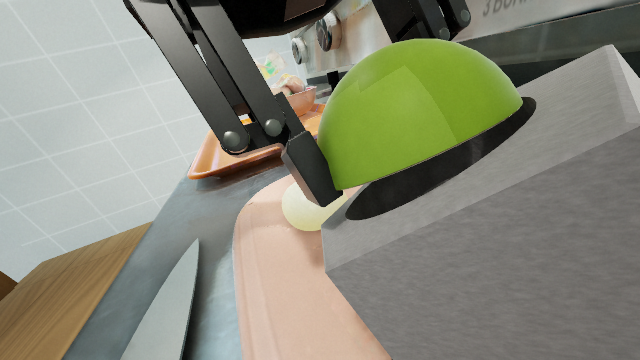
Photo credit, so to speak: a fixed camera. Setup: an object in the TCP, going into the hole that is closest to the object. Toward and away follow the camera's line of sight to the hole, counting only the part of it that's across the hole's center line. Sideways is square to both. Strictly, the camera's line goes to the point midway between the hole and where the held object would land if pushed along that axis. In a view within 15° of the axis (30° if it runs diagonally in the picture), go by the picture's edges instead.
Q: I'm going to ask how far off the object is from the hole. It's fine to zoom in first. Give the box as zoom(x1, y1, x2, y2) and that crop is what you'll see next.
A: zoom(260, 0, 620, 360)
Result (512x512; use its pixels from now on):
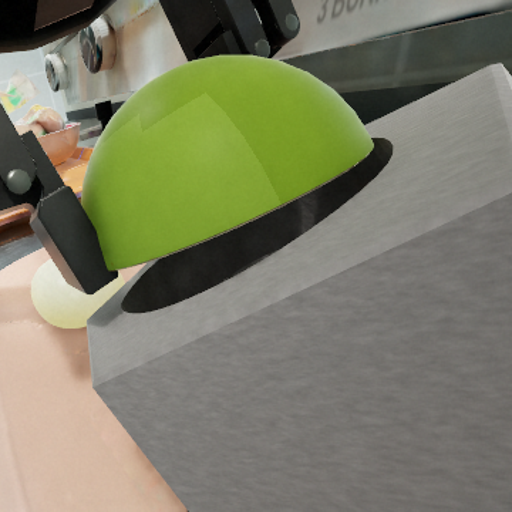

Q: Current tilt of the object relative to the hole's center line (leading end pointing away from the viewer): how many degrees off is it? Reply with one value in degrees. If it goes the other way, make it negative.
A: 0.7

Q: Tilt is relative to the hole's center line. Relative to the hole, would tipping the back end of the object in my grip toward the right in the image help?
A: No

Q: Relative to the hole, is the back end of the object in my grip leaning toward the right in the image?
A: Yes

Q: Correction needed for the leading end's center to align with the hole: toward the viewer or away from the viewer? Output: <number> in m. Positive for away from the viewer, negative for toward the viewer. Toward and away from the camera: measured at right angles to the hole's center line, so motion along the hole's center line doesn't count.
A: -0.0001
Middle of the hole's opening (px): (223, 233)
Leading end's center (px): (204, 214)
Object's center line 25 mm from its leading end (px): (153, 109)
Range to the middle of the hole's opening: 7.1 cm
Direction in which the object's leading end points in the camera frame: [0.47, 0.88, 0.08]
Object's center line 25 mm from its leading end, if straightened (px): (134, 124)
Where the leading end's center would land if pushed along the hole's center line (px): (220, 235)
